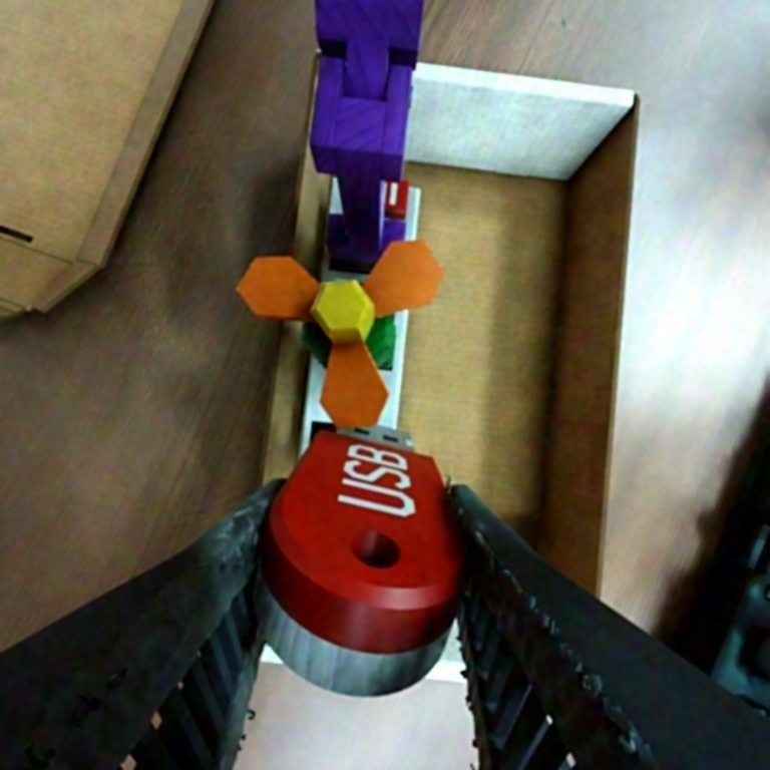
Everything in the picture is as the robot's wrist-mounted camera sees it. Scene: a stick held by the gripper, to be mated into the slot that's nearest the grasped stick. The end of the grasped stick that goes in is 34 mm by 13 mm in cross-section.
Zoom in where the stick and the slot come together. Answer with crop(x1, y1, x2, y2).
crop(180, 320, 530, 670)
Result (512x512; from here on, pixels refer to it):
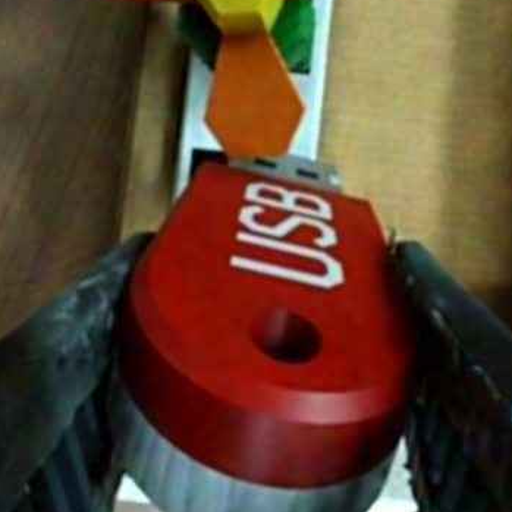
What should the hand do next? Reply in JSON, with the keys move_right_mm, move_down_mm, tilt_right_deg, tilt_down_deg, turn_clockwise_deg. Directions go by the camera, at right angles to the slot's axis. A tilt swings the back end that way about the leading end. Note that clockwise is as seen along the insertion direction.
{"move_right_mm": -15.5, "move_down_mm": 7.3, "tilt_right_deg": 1, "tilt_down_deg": -13, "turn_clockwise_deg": -9}
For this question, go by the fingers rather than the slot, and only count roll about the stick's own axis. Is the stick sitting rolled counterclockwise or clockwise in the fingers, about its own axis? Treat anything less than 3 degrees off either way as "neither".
Clockwise
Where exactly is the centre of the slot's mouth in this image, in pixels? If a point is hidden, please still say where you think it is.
[243, 181]
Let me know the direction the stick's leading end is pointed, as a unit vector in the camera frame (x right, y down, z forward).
[-0.01, -0.17, 0.98]
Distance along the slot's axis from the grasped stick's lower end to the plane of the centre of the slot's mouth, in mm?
Can't tell exactly when looking along the axis: probably 17 to 37 mm. A look from the side would settle it.
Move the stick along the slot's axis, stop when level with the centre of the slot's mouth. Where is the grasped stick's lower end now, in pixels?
[283, 162]
